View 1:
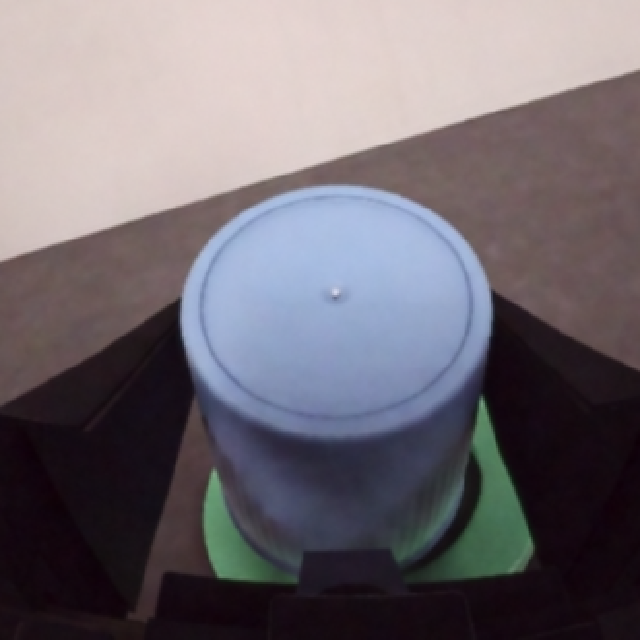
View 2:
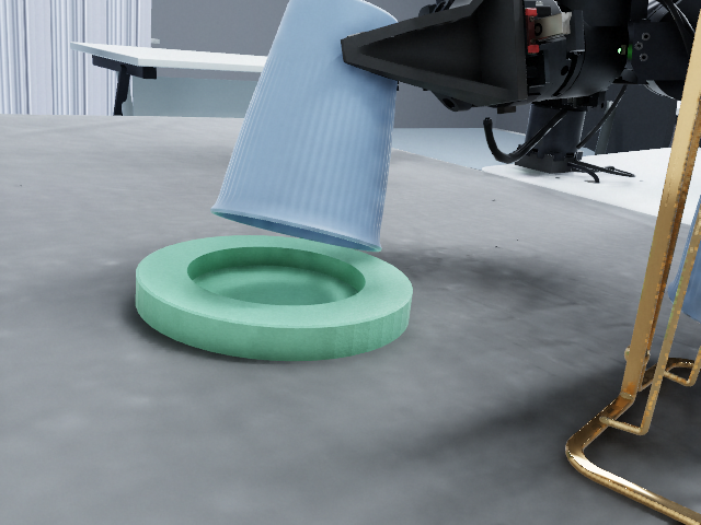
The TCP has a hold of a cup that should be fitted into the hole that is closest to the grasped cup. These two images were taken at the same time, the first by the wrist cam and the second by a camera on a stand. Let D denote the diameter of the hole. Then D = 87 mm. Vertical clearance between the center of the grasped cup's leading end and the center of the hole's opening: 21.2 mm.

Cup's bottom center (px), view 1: (342, 468)
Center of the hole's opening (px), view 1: (366, 481)
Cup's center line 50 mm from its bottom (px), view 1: (339, 414)
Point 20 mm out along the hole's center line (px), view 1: (354, 454)
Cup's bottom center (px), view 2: (296, 233)
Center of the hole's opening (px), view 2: (277, 272)
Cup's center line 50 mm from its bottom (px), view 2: (318, 132)
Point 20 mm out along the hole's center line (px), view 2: (280, 233)
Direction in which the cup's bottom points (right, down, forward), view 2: [-0.22, 0.98, -0.03]
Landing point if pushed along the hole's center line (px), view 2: (292, 274)
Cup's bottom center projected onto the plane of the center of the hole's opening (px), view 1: (355, 496)

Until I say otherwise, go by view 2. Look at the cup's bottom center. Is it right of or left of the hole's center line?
Right

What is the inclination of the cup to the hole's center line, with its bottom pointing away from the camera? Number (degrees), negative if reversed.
-19

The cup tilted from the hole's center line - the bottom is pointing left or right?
Left

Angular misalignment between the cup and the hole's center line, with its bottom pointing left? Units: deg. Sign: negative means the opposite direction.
8

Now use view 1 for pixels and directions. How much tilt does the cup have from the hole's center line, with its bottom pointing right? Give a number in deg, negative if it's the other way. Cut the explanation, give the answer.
-7

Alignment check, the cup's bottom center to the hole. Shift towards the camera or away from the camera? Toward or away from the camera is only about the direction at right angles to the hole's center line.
Away

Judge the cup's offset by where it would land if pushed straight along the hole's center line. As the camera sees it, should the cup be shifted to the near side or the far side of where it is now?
the far side

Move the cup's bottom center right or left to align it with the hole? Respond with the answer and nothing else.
Right

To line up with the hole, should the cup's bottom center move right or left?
Right
